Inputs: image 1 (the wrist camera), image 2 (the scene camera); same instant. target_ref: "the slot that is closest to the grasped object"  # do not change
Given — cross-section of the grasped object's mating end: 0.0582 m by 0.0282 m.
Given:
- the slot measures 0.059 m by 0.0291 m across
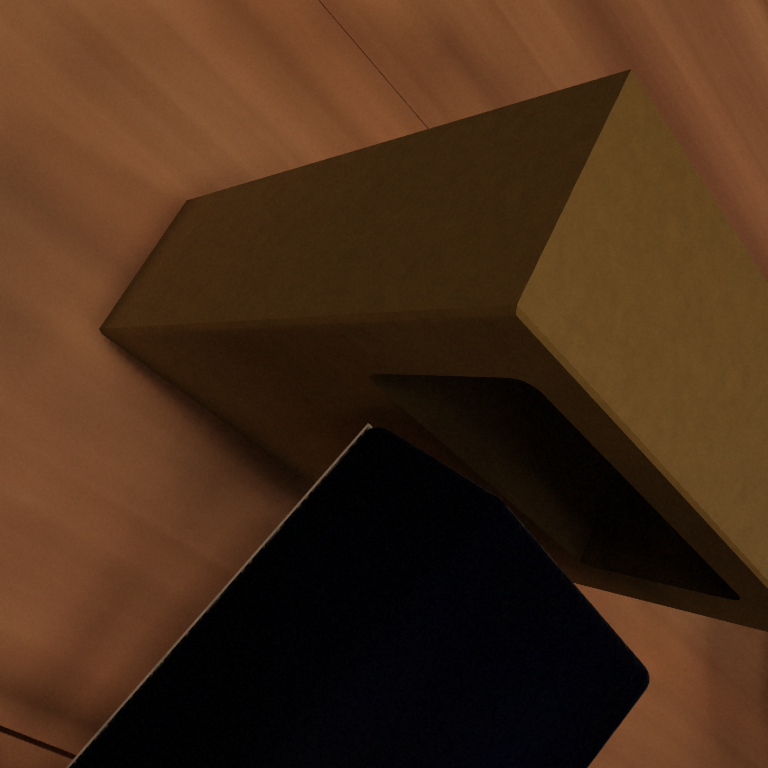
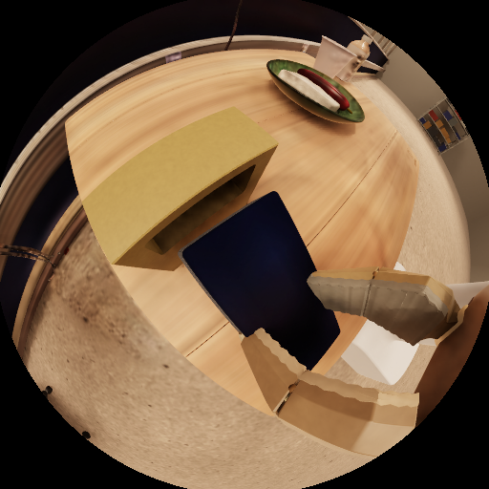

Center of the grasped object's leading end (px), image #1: (526, 553)
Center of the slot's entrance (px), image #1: (561, 492)
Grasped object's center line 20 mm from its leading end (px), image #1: (440, 660)
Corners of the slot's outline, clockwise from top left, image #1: (362, 373), (527, 377), (746, 603), (583, 565)
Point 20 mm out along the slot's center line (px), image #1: (505, 624)
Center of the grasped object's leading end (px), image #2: (224, 219)
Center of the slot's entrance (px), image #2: (203, 211)
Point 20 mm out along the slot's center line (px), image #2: (231, 244)
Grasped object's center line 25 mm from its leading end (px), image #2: (249, 258)
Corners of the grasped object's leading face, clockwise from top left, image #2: (175, 251), (251, 200), (276, 188), (180, 252)
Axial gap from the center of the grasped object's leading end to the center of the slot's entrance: 8 mm
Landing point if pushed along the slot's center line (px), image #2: (215, 208)
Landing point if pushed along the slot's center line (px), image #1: (545, 509)

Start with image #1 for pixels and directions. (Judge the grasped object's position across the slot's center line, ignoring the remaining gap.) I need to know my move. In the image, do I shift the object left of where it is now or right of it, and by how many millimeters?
Right of it, 1 mm

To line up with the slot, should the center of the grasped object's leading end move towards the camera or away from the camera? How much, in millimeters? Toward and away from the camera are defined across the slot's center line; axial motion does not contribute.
11 mm towards

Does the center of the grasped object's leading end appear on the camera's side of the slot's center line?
No

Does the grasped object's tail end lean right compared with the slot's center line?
No

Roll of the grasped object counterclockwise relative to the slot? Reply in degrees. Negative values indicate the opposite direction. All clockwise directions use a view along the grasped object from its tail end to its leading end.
-7.7

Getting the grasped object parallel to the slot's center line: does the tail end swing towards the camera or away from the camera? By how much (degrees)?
7.0 degrees towards

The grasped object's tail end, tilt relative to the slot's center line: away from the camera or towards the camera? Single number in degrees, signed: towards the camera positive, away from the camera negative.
-7.0
